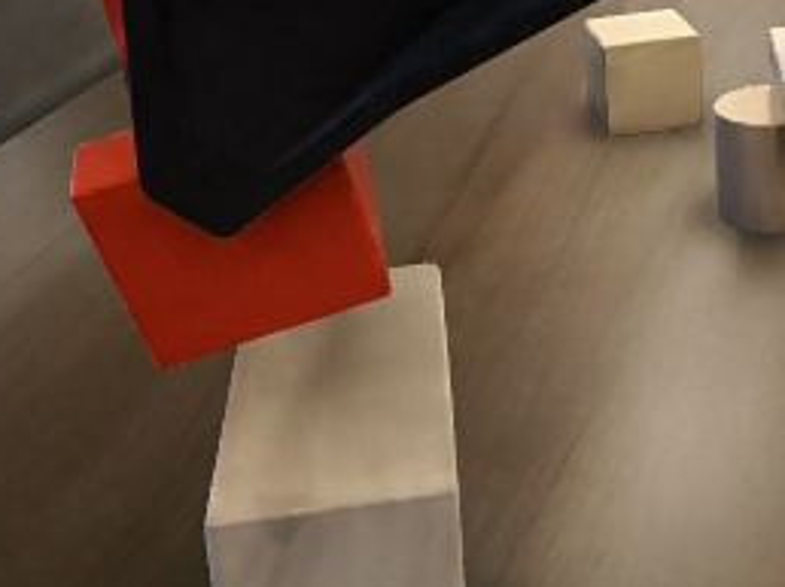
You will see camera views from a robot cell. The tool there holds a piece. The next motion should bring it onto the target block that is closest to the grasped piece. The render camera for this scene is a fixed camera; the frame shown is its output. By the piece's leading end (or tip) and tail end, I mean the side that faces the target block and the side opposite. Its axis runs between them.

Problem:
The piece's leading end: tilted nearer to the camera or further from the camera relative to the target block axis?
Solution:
further

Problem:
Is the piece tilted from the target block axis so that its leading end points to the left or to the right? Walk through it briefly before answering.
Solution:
Leading end at (265, 184)
10 mm back along its center line: (240, 130)
If it were straight, that would be at (255, 117)
The difference has a component of 16.5 px to the left
At about 7.71 px/mm, that's 16.5 / 7.71 = 2.1 mm
Its tail end leans asin(2.1 / 10) = 12° that way, so its leading end points to the right
Final answer: right

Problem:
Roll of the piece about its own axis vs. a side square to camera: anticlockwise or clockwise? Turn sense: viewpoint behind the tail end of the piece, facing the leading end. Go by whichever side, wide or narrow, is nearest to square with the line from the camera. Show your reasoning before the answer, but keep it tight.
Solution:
Across its leading end, its midline runs from (159, 217) to (369, 151)
Square to the camera, that would run from (161, 230) to (364, 140)
So it's rolled about 12° clockwise
Final answer: clockwise

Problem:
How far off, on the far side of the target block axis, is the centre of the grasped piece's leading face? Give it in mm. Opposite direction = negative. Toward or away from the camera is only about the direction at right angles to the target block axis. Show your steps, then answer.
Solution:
Leading end at (265, 184), target block at (338, 371)
Gap along the axis ≈ 22.9 mm
Pushed straight on, it lands at (285, 331)
Its miss has a component of 48.3 px further from the camera
Scale that way ≈ 3.44 px/mm
Offset = 48.3 / 3.44 = 14.0 mm
Final answer: 14.0

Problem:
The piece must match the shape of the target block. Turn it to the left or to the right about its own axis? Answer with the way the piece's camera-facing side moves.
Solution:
left

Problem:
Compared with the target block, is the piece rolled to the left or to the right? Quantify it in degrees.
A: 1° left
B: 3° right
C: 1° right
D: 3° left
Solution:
B
